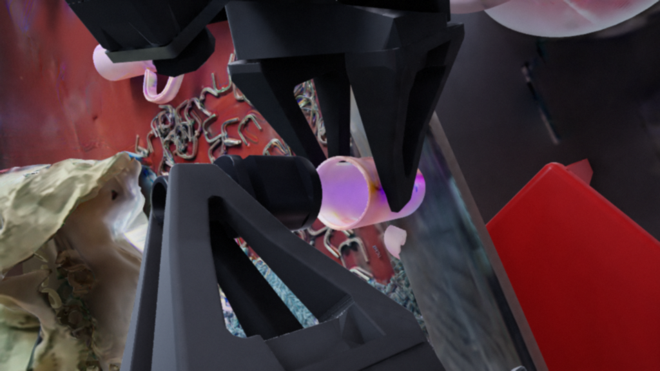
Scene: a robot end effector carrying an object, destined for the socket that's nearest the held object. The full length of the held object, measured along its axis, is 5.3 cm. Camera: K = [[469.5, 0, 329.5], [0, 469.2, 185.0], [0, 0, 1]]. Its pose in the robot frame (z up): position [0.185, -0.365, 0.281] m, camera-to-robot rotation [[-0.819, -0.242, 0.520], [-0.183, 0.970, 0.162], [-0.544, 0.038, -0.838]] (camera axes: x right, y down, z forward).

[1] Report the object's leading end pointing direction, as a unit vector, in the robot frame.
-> [-0.23, -0.05, -0.97]
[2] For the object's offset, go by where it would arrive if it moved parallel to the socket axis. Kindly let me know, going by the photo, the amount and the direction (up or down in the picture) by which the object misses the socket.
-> Up, 1.6 mm
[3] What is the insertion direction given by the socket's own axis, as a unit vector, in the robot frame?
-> [0.00, 0.00, -1.00]
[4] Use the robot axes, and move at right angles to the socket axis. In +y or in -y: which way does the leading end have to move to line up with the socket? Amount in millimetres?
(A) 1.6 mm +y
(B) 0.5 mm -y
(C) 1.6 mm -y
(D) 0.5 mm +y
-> A
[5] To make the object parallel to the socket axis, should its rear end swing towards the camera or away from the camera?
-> towards
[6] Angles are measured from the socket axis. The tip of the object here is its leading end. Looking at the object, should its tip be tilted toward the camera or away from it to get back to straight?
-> away
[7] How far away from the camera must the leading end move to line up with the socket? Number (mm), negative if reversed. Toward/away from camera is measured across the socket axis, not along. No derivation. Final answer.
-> 0.3
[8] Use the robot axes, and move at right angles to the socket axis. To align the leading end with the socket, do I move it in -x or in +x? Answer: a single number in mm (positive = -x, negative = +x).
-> 0.2
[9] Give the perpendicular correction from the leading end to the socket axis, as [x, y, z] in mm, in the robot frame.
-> [-0.2, 1.6, 0.0]
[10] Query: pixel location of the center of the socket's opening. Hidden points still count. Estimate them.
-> (338, 193)
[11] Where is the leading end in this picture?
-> (299, 193)
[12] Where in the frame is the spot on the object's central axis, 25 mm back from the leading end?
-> (240, 195)
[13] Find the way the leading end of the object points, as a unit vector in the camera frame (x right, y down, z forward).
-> [0.73, -0.03, 0.69]
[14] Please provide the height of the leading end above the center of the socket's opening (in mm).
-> 27.6
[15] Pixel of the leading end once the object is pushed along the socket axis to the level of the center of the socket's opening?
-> (338, 189)
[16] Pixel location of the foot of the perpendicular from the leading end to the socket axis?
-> (298, 197)
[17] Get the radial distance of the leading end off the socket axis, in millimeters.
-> 1.6
